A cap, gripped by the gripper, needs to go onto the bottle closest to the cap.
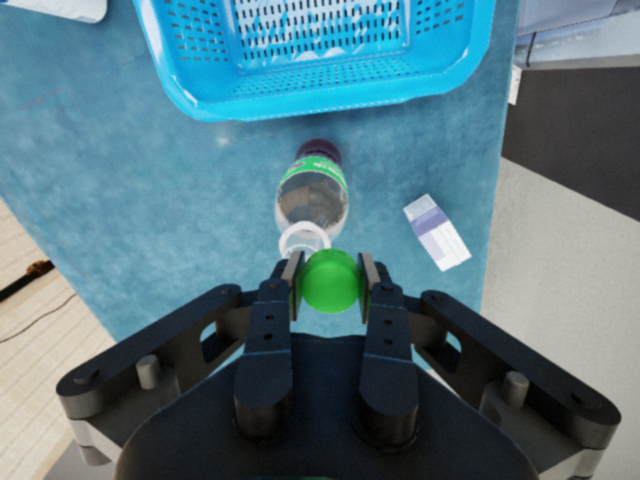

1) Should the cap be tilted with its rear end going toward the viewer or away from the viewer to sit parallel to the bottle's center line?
away
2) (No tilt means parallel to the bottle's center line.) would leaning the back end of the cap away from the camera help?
yes
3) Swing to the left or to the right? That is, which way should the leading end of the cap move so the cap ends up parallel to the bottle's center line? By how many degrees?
2° left
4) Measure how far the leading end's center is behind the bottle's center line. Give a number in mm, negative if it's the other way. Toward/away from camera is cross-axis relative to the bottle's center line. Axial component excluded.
-1.7
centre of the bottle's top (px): [302, 262]
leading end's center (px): [330, 274]
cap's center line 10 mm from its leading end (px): [330, 282]
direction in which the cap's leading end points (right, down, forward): [0.06, -0.33, 0.94]
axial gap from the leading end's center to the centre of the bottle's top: 11.3 mm
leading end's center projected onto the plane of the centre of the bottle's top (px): [330, 262]
